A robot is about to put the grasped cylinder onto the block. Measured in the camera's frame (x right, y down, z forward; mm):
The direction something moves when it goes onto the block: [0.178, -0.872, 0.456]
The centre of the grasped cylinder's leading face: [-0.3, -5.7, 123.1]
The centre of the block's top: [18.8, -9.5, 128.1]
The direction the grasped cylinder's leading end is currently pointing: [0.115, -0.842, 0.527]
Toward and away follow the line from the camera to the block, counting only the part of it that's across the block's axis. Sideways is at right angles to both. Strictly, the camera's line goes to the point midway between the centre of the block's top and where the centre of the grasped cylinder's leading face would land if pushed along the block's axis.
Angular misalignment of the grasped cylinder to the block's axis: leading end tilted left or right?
Left
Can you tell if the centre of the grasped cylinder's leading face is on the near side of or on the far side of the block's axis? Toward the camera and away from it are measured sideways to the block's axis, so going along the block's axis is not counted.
Near side
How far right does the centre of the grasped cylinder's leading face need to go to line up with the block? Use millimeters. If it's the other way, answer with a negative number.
+18
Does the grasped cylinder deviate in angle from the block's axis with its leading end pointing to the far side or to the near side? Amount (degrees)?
5° to the far side
